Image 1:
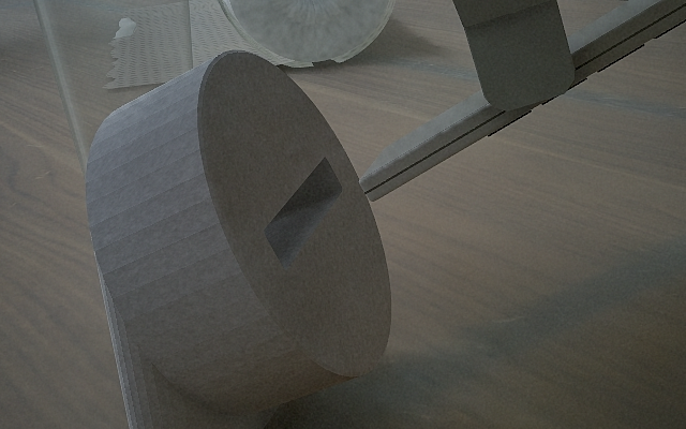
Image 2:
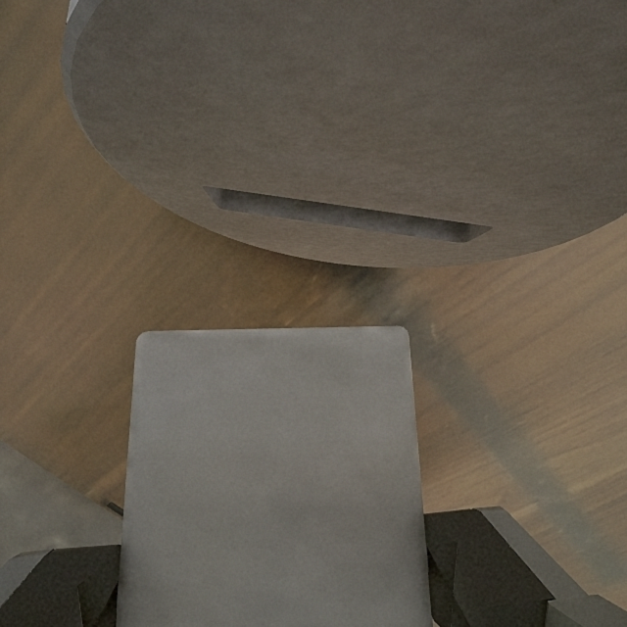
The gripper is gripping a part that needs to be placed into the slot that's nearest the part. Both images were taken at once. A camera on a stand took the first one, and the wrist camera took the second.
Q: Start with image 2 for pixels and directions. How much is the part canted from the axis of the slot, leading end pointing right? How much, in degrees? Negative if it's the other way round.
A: -8
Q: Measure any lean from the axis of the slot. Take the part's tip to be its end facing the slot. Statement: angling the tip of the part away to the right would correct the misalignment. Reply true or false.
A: true
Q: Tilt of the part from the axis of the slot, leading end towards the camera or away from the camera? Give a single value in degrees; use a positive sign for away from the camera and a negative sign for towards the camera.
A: 5
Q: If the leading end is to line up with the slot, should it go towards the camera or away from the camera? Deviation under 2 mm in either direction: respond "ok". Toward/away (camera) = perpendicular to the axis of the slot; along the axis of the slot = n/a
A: Away
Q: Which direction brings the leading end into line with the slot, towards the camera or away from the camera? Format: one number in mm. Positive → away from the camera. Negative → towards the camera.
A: 3
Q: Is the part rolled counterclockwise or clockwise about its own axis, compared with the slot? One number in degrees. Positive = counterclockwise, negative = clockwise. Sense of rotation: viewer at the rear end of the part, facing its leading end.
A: -6
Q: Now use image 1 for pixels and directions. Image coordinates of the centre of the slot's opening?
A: (307, 208)
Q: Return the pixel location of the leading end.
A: (375, 174)
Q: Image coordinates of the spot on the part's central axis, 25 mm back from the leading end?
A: (463, 123)
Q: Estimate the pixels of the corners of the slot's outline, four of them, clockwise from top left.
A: (325, 155), (343, 189), (285, 271), (262, 231)
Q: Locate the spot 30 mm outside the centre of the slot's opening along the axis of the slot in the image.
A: (406, 164)
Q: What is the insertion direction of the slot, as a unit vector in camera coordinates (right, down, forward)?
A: [-0.85, 0.37, 0.38]
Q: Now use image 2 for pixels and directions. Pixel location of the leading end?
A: (281, 325)
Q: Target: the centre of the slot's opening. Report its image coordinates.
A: (345, 217)
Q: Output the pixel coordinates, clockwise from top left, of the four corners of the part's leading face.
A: (140, 324), (409, 325), (397, 327), (154, 326)
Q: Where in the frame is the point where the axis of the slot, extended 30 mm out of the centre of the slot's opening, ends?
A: (325, 357)
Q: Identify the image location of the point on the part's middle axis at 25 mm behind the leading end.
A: (281, 457)
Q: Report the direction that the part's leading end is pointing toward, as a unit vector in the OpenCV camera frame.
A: [-0.01, -0.99, 0.12]
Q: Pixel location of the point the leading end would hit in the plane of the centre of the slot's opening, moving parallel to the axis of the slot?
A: (299, 205)
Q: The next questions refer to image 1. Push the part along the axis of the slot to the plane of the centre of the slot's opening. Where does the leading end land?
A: (291, 211)
